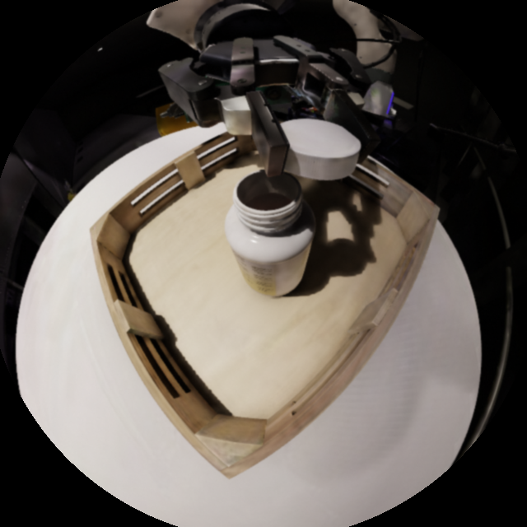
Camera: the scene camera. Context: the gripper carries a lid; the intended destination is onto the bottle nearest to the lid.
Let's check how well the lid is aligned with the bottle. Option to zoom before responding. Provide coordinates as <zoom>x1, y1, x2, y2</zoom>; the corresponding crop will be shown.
<zoom>150, 100, 420, 370</zoom>
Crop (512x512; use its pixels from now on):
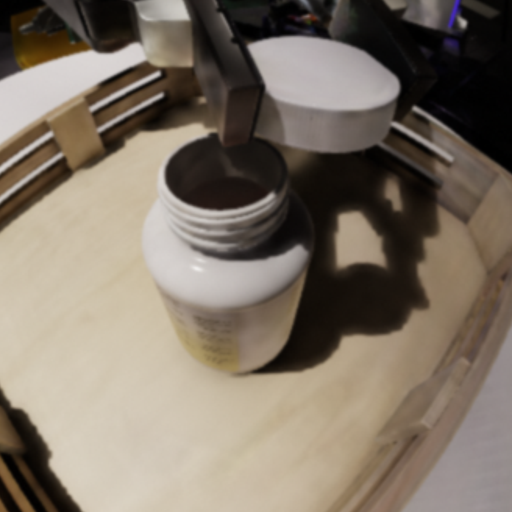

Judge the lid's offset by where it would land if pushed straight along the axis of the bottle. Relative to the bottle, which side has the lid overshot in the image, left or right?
Right

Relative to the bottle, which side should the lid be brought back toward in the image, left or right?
Left

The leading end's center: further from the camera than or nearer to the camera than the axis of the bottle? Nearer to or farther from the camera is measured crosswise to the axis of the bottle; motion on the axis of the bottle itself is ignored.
Further

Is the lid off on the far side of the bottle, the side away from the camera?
Yes

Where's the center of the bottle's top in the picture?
(222, 167)

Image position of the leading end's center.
(312, 104)

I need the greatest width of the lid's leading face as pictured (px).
160

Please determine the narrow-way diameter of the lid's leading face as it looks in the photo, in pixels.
79

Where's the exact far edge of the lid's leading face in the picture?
(307, 70)

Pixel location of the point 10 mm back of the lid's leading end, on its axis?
(316, 70)

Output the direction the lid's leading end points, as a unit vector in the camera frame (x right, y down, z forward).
[0.08, 0.43, 0.90]

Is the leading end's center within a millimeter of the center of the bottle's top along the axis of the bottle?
No

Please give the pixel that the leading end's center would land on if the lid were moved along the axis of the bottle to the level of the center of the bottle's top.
(306, 152)
